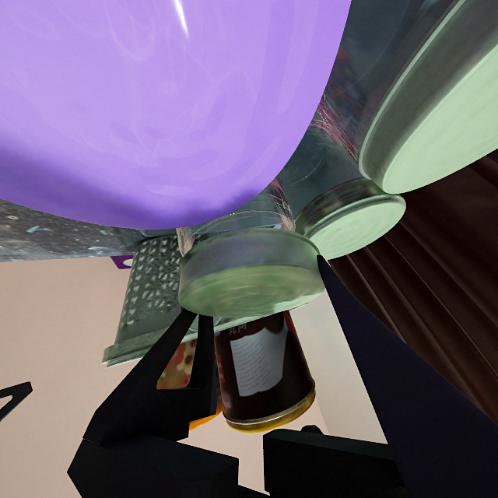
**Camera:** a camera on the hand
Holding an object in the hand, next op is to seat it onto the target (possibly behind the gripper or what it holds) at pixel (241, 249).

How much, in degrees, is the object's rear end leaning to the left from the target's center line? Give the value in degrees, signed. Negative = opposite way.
8

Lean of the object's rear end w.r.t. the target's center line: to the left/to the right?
left

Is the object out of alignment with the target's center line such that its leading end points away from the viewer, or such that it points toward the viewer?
away

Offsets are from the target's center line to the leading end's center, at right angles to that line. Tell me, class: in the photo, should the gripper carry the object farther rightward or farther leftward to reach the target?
It should carry it farther leftward.

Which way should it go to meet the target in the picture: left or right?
Left

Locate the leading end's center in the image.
[251, 274]

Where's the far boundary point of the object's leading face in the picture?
[255, 296]

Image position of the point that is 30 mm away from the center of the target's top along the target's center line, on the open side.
[251, 285]

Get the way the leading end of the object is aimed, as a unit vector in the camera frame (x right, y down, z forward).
[-0.10, -0.80, 0.59]

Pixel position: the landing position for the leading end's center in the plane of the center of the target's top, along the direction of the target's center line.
[243, 248]
